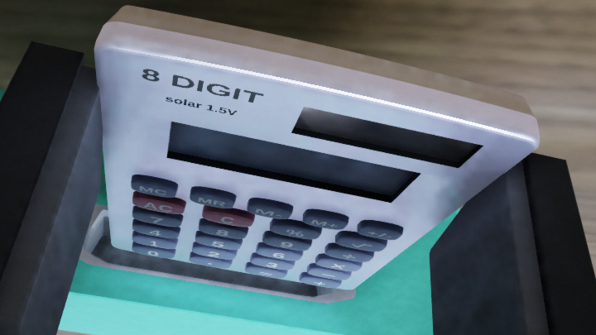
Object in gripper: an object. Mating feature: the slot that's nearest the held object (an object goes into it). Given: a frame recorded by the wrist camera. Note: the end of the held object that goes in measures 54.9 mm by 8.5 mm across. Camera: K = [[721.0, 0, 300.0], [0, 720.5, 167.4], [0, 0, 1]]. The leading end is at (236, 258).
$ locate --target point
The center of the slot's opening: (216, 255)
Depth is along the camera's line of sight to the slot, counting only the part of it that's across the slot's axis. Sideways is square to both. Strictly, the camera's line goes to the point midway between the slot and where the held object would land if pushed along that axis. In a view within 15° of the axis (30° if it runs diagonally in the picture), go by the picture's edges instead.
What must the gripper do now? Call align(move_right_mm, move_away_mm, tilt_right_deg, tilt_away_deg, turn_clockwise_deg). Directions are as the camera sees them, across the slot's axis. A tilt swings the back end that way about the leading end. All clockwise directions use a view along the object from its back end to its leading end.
align(-4.3, 0.2, 0, 3, -1)

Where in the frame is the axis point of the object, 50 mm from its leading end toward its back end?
(277, 180)

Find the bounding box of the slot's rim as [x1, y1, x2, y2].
[84, 210, 337, 295]

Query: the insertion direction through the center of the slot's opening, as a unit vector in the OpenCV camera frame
[-0.24, 0.41, 0.88]

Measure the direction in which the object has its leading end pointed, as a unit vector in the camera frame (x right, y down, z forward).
[-0.22, 0.37, 0.90]

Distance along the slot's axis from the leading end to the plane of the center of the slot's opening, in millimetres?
4.4 mm

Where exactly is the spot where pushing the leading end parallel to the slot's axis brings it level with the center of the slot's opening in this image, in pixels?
(232, 264)
